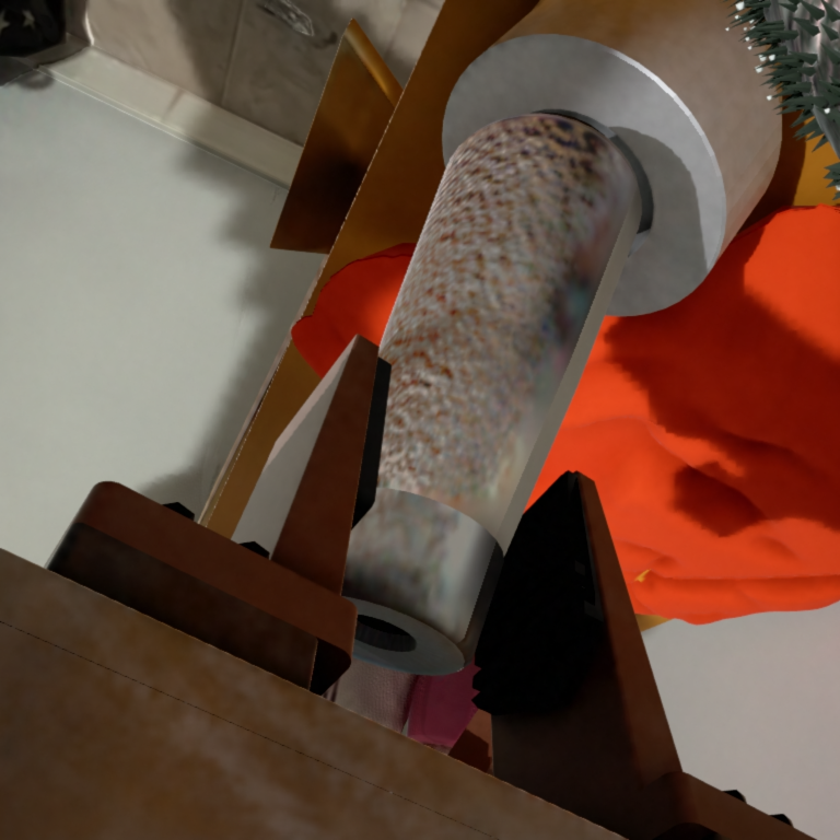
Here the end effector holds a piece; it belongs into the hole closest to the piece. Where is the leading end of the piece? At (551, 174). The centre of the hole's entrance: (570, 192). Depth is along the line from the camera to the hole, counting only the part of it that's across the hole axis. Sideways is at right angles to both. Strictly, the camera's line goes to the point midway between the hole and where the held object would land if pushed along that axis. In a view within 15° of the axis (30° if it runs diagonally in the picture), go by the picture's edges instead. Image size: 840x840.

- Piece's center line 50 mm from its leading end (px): (489, 340)
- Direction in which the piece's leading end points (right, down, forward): [0.32, -0.78, 0.54]
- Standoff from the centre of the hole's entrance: 32.1 mm
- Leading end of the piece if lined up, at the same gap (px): (508, 261)
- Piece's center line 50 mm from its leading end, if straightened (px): (421, 312)
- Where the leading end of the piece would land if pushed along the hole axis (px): (618, 102)
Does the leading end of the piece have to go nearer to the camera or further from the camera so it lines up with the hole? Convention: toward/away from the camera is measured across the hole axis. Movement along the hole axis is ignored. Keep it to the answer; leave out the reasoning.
Further
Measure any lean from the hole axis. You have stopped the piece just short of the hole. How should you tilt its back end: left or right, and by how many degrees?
Left, 15°
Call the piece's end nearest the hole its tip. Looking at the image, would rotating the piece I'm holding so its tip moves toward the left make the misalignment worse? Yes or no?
Yes
